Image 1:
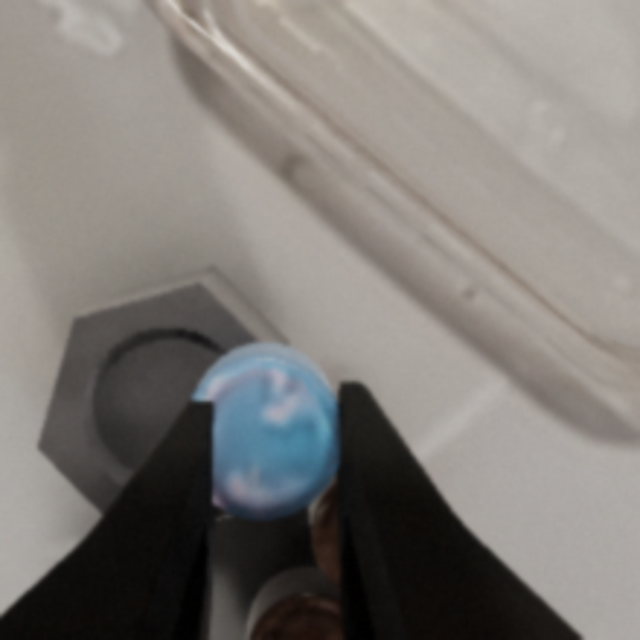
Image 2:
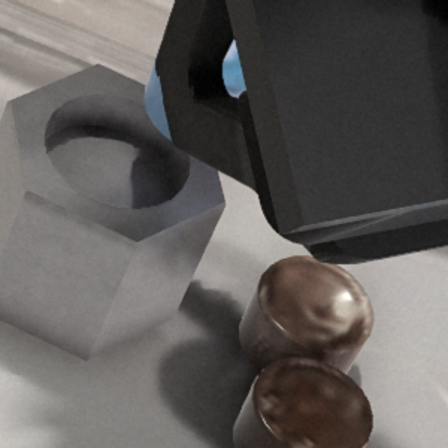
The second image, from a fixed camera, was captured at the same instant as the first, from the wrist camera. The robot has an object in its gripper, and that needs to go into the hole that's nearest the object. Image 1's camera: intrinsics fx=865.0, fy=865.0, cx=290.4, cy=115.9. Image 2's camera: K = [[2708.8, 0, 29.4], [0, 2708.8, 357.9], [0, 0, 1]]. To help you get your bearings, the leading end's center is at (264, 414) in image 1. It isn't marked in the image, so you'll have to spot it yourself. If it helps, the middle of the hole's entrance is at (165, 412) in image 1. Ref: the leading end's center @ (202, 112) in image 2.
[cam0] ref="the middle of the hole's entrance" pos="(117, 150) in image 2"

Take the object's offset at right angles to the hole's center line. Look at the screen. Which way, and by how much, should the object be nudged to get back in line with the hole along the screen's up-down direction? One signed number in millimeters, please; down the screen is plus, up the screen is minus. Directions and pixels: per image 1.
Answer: +1 mm

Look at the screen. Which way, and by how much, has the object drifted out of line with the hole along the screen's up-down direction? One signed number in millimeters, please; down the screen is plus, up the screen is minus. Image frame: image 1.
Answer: -1 mm
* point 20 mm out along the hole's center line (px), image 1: (145, 454)
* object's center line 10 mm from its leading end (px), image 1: (263, 434)
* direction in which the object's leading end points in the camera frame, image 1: [-0.01, 0.10, 1.00]
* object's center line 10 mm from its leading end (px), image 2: (221, 67)
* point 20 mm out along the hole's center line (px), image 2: (154, 60)
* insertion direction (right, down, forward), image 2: [-0.25, 0.60, 0.76]
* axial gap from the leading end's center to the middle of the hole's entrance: 5 mm
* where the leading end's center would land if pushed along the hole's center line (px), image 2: (193, 134)
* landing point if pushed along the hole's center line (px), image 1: (265, 405)
